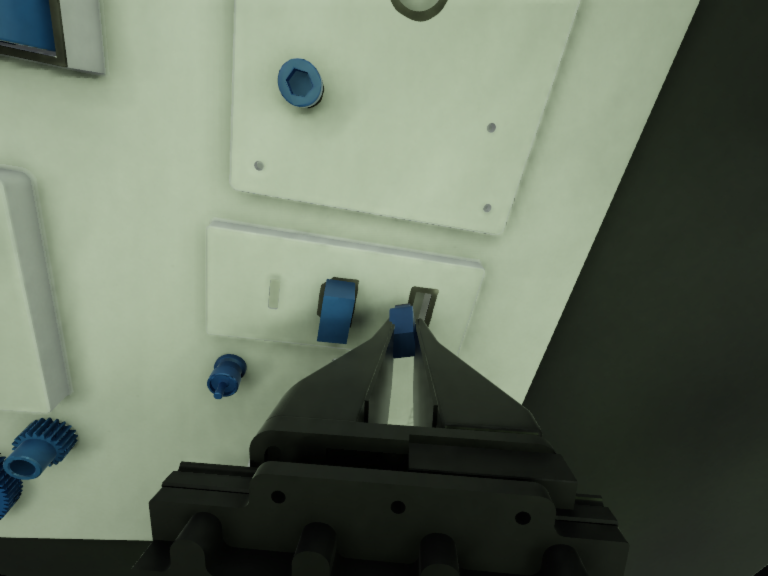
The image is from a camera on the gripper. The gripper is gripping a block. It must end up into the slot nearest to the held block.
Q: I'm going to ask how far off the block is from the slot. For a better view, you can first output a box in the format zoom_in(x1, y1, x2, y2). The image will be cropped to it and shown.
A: zoom_in(340, 260, 460, 380)
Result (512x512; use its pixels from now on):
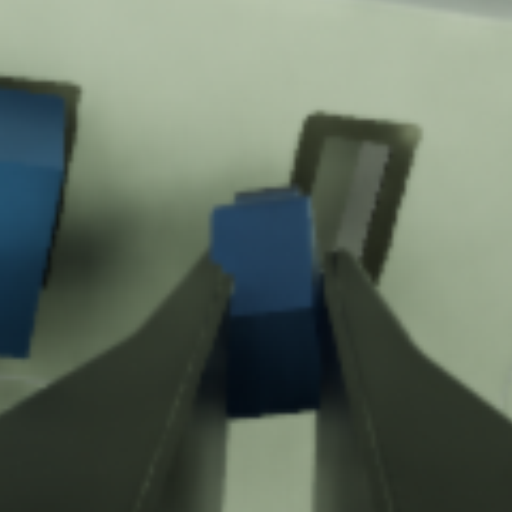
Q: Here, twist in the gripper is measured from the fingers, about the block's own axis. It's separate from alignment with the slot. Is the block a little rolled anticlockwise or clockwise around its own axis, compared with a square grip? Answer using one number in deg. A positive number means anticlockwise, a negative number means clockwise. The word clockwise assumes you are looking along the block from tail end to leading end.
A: 11
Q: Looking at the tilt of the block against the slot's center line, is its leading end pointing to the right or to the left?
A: right
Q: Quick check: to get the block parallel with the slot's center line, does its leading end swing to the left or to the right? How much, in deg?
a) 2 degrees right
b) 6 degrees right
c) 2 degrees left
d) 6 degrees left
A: d
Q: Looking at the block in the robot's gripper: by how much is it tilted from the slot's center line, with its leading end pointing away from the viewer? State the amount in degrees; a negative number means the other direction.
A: 15
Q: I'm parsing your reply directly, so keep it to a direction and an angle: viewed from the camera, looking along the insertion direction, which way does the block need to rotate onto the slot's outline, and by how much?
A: clockwise 20°
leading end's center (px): [280, 273]
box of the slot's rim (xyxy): [284, 135, 394, 303]
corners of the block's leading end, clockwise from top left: [235, 192], [298, 183], [324, 352], [262, 360]
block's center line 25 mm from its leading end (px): [270, 361]
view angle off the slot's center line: 31 degrees
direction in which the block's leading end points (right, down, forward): [0.09, -0.22, 0.97]
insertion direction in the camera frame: [-0.09, -0.42, 0.90]
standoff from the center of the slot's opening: 5.3 mm
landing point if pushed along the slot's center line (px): [272, 247]
